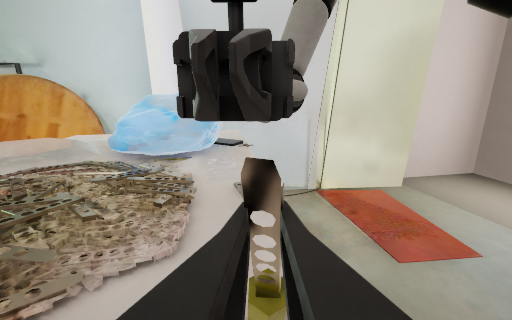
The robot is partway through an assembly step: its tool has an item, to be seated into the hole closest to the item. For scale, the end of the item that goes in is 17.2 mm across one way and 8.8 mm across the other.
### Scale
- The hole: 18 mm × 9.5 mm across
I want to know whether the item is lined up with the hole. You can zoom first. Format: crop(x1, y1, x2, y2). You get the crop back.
crop(230, 220, 330, 320)
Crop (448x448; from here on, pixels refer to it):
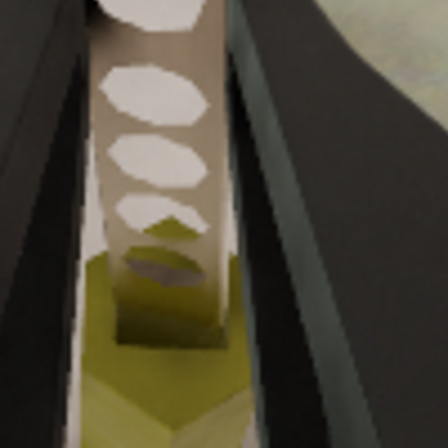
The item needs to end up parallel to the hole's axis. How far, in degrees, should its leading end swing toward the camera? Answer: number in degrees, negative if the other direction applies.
0
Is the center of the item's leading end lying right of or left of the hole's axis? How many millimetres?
0 mm
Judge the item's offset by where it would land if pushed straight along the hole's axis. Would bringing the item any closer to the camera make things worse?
No
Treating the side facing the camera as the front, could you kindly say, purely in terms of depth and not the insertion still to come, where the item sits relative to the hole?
Behind it
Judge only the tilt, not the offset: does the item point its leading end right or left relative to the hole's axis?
right
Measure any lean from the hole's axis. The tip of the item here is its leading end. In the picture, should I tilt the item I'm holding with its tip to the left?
Yes
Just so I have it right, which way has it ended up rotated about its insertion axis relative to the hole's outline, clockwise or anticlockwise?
Clockwise
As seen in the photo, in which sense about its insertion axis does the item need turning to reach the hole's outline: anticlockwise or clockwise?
anticlockwise
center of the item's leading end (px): (172, 293)
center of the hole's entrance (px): (171, 315)
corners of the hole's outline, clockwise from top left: (115, 280), (227, 285), (230, 351), (113, 346)
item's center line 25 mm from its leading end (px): (169, 215)
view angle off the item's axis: 23°
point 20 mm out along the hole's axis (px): (180, 258)
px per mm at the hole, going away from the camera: 6.8
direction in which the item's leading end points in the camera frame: [0.05, 0.78, 0.63]
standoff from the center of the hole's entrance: 3 mm
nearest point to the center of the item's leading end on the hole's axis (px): (173, 306)
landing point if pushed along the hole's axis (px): (170, 302)
